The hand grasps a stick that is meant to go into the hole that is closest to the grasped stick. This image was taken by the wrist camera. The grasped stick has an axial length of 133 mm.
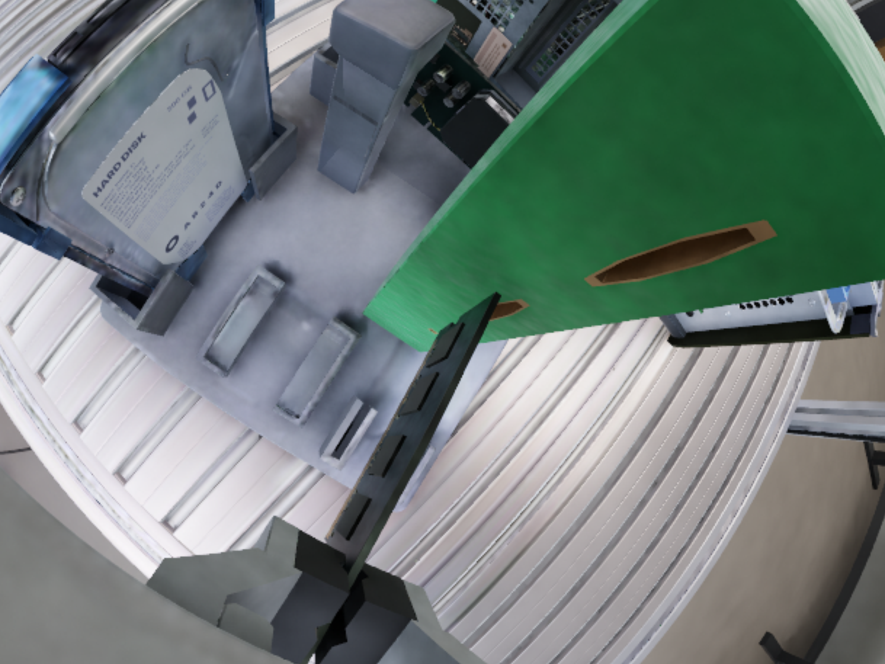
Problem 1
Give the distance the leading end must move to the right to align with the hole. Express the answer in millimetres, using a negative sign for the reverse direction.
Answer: 5.5
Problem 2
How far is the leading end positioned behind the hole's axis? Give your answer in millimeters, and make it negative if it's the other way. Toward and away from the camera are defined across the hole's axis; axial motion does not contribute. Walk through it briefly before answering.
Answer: Leading end at (466, 314), hole at (493, 312)
Gap along the axis ≈ 8.1 mm
Pushed straight in, it lands at (483, 287)
Its miss has a component of 15.9 px toward the viewer
Scale that way ≈ 1.29 px/mm
Offset = 15.9 / 1.29 = 12.3 mm
Answer: -12.3
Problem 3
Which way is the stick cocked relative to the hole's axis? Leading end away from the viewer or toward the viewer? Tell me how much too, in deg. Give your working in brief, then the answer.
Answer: If it were straight, the stick would be seen about 74° from end-on
It's seen about 61° from end-on
Its back end leans 74 - 61 = 13° toward the viewer, so its leading end points away from the viewer
Answer: 13° away
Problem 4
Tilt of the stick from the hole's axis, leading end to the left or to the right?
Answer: Left
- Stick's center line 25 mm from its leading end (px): (418, 404)
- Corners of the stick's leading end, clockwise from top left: (440, 329), (495, 291), (500, 295), (445, 332)
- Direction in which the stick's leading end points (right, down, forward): [0.44, -0.80, 0.42]
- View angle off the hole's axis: 72°
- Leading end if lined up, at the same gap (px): (478, 337)
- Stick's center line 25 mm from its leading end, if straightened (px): (410, 404)
